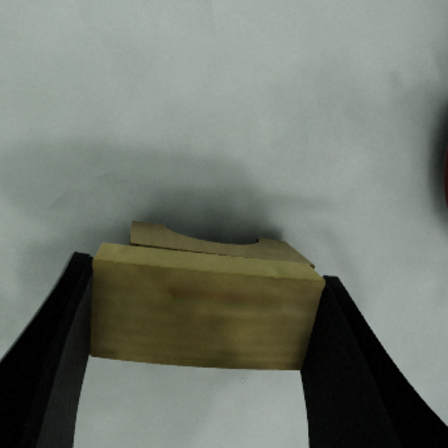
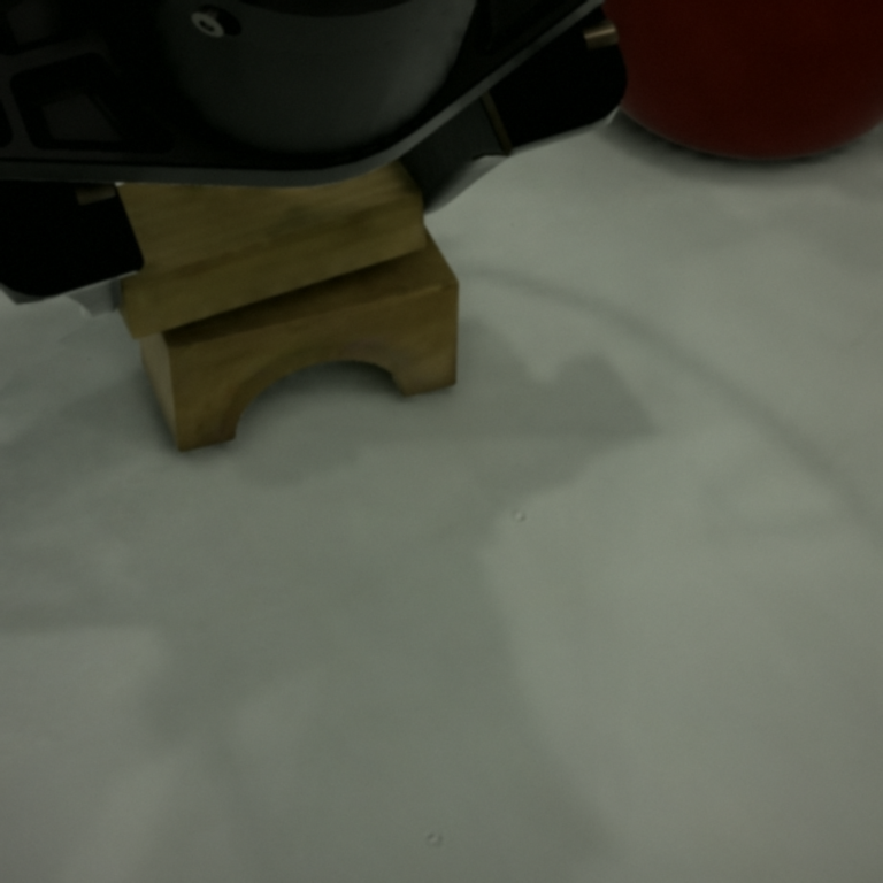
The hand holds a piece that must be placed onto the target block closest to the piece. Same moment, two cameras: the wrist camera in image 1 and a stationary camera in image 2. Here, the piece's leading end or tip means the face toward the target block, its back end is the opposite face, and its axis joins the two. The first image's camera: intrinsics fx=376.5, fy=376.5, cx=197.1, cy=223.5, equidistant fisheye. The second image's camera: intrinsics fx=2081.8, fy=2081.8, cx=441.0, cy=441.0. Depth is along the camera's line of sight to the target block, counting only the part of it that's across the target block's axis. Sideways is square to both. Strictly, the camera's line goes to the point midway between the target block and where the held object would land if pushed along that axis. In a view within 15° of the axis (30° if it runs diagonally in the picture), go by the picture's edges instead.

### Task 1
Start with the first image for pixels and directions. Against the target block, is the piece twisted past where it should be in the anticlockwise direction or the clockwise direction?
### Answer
anticlockwise
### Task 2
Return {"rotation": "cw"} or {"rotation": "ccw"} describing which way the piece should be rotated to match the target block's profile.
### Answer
{"rotation": "cw"}
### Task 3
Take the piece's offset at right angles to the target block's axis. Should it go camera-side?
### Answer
No.
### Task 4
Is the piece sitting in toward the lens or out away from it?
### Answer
in
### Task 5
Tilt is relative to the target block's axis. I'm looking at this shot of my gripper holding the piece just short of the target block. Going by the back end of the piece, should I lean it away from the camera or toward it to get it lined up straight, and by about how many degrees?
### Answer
Away from the camera, 2°
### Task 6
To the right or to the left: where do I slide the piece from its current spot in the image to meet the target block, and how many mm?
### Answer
To the right, 4.9 mm
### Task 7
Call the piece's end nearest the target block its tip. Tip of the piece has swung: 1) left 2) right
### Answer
2
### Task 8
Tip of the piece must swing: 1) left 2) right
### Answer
1
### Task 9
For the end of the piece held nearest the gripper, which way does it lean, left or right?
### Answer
left
